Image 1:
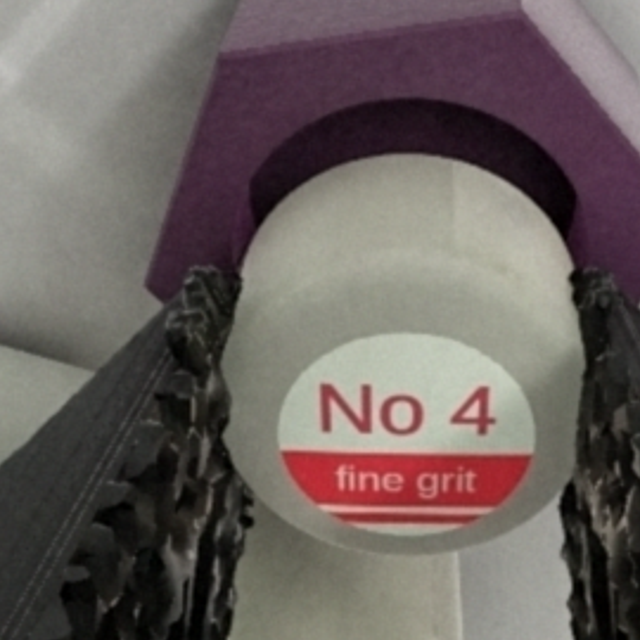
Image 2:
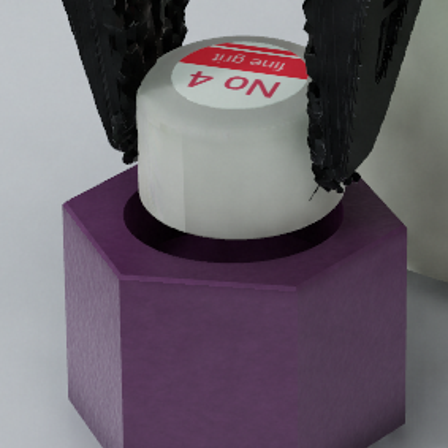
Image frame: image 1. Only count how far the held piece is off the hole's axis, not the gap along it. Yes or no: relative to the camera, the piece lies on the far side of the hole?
Yes
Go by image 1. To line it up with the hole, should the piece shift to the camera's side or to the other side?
the camera's side
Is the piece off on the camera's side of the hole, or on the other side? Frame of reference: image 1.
the other side
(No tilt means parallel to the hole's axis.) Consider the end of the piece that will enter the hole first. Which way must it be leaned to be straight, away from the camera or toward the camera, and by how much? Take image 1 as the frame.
Toward the camera, 4°
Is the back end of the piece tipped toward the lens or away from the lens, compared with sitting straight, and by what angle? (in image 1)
Toward the lens, 4°
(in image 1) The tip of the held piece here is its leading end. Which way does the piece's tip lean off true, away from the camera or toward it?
Away
